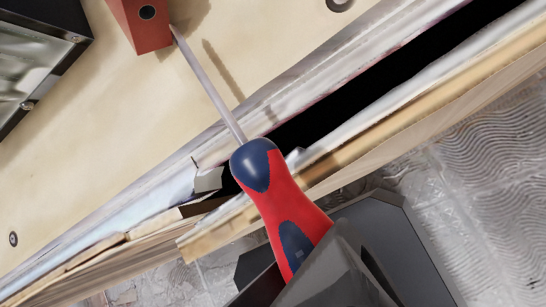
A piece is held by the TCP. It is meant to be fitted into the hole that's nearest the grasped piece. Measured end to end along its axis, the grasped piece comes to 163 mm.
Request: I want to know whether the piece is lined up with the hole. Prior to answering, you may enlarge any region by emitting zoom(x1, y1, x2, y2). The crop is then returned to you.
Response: zoom(100, 0, 200, 100)
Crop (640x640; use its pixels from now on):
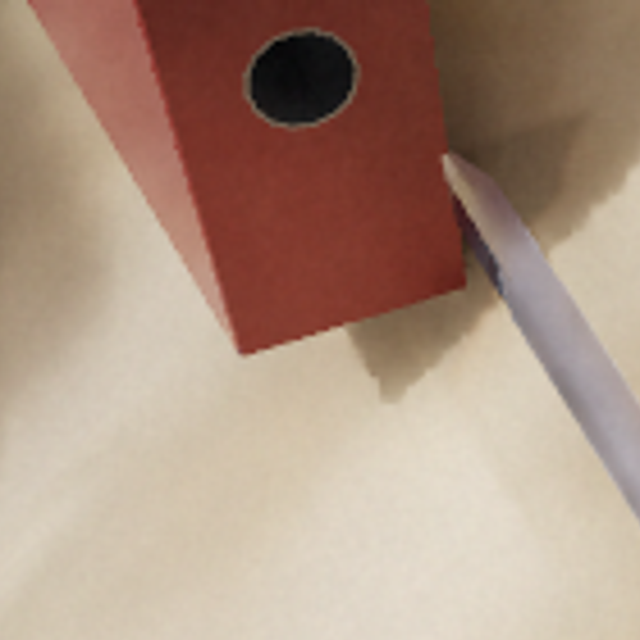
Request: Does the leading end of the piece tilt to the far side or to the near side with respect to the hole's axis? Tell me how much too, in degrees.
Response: 0 degrees
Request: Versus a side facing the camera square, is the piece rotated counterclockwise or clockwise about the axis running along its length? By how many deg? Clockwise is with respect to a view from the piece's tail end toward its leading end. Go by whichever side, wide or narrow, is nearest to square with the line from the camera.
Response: 22 degrees clockwise
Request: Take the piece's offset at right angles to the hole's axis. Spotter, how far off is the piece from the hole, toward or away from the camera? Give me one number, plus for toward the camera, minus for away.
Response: -3.7 mm
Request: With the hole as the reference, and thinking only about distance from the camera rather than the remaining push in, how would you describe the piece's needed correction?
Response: Closer to the camera
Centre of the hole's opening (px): (302, 79)
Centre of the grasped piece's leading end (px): (446, 156)
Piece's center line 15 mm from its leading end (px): (538, 302)
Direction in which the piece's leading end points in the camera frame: [-0.53, -0.81, 0.25]
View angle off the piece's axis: 47 degrees
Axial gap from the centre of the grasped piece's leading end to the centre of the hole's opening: 8.9 mm
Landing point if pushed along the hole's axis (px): (393, 74)
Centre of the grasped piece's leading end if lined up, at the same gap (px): (356, 163)
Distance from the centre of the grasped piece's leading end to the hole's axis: 6.9 mm
